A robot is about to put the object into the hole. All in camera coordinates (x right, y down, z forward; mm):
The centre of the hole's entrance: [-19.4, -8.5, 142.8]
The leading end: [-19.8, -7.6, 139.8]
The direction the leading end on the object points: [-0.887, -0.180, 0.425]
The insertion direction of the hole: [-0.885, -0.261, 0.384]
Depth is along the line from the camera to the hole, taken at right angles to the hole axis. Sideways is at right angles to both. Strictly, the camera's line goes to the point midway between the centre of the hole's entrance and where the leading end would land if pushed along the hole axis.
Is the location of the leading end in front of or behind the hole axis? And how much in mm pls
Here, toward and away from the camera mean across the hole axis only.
in front, 2.8 mm
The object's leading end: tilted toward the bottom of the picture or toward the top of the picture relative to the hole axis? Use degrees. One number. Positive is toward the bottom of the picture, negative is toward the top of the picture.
5
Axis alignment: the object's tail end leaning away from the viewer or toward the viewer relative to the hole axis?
toward
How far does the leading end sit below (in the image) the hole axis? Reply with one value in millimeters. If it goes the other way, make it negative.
0.9
